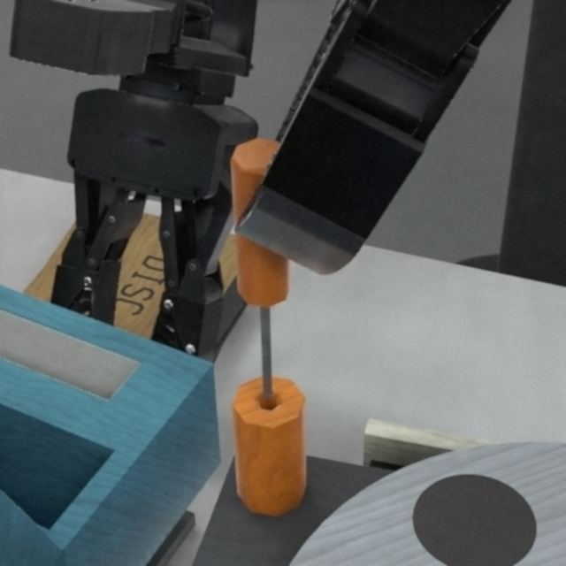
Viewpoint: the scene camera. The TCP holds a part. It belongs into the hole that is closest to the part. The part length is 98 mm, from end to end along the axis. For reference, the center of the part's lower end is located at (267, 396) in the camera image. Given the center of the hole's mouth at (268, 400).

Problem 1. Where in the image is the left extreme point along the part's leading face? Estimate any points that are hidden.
(262, 397)
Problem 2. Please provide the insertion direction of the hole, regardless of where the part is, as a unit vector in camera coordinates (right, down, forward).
[0.02, 0.76, 0.65]
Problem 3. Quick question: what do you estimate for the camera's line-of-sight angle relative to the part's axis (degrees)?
38°
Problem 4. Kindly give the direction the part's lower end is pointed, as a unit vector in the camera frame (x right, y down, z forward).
[0.01, 0.69, 0.72]
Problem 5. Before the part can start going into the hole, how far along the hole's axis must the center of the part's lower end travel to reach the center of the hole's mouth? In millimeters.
6.9 mm
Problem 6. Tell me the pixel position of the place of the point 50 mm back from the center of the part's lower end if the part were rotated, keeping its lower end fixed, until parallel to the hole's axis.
(263, 274)
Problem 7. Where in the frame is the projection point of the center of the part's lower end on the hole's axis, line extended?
(268, 385)
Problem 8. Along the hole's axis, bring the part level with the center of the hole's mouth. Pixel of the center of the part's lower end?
(268, 412)
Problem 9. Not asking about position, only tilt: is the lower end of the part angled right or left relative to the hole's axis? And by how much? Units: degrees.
0°
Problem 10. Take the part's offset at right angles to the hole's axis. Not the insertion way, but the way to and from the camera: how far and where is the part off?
5.1 mm too close to the camera
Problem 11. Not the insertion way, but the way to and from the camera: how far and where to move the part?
5.1 mm farther from the camera
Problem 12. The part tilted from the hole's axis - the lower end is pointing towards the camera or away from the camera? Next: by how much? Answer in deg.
Away, 5°
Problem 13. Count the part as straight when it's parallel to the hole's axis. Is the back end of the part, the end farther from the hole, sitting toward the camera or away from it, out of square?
Toward the camera
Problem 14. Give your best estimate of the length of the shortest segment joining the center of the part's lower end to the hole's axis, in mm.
5.1 mm
